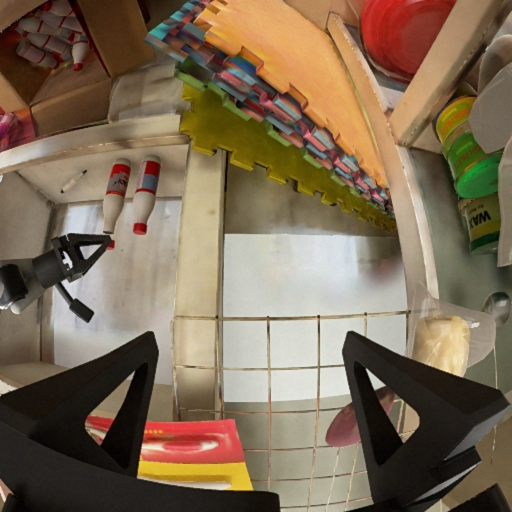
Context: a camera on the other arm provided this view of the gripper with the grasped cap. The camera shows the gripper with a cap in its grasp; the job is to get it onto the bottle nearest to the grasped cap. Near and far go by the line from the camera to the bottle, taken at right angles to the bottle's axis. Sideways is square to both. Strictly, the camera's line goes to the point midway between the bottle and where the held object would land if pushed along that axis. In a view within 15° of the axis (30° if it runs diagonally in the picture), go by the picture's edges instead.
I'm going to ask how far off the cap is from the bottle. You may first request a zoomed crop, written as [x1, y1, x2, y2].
[70, 190, 170, 290]
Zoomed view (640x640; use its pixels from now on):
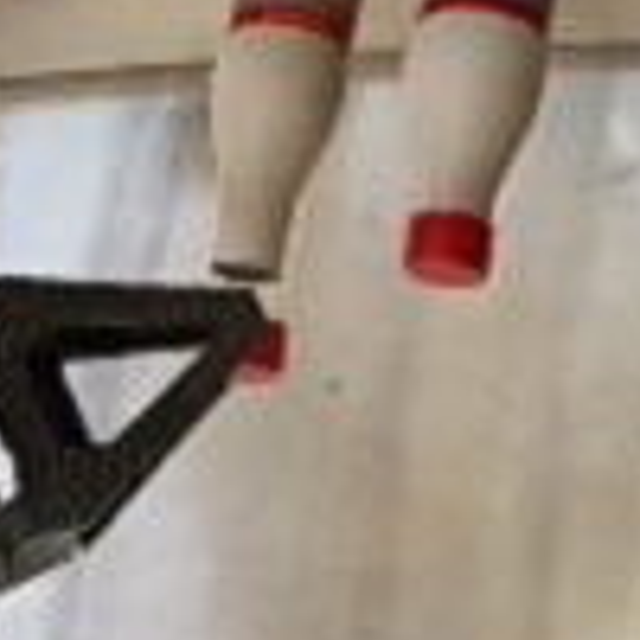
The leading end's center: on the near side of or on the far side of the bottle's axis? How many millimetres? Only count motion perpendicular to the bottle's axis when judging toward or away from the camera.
Can't tell exactly from this view: probably between 3.0 mm to the near side and 23.0 mm to the far side. A closer look or another angle would help.
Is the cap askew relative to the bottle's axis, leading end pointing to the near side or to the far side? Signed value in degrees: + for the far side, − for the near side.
0
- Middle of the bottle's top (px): (245, 273)
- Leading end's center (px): (245, 325)
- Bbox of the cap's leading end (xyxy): [202, 313, 287, 336]
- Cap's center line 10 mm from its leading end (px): (243, 360)
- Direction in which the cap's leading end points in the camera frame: [-0.09, -0.98, 0.17]
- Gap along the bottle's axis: 14.1 mm
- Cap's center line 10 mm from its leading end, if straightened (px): (240, 360)
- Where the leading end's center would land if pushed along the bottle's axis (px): (252, 277)
